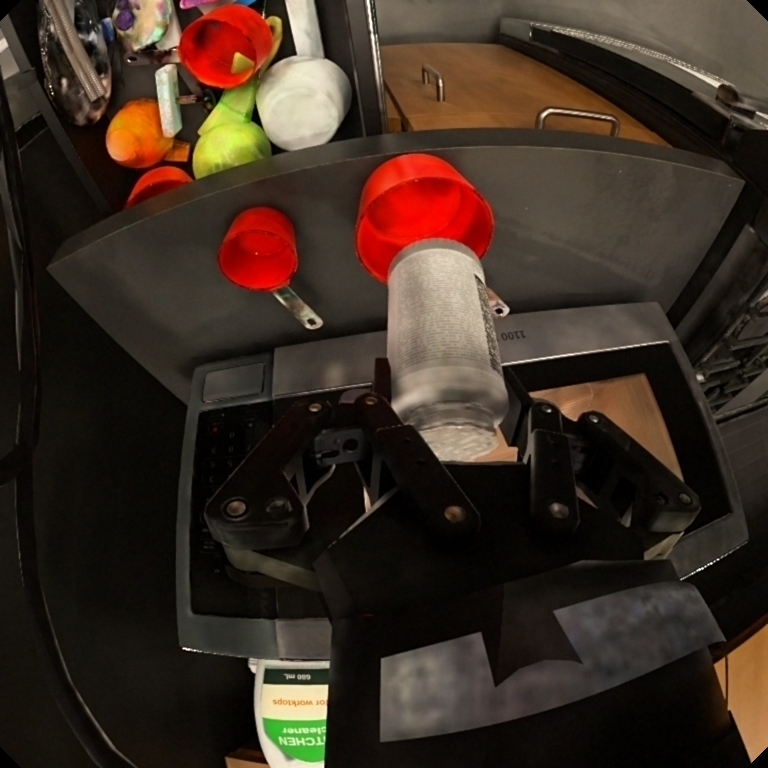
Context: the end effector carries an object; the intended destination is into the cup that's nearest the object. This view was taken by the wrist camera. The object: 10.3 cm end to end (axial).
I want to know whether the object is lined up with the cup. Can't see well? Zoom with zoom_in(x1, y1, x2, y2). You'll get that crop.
zoom_in(170, 110, 640, 580)
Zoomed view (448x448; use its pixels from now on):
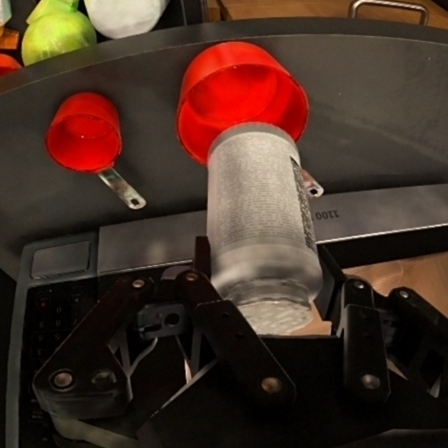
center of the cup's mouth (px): (244, 123)
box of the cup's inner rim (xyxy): [179, 66, 305, 168]
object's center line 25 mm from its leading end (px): (255, 185)
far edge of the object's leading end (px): (260, 183)
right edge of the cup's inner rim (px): (307, 106)
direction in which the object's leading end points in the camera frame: [0.02, -0.86, 0.51]
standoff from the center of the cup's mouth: 39.3 mm
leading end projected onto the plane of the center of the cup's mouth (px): (240, 115)

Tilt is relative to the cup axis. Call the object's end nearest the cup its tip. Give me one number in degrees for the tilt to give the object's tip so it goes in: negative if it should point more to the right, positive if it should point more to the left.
+7°

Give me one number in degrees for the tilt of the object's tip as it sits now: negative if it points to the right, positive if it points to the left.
-7°

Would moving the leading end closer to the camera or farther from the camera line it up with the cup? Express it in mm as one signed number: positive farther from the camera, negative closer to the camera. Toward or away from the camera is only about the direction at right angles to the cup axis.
7.8

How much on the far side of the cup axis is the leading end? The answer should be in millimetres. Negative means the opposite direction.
-7.8

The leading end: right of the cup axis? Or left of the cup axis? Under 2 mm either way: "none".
none

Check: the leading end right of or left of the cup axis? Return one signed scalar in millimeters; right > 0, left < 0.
-0.7

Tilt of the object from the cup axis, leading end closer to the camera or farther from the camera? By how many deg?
4° farther

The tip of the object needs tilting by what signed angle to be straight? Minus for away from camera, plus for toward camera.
+4°
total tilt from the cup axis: 8°
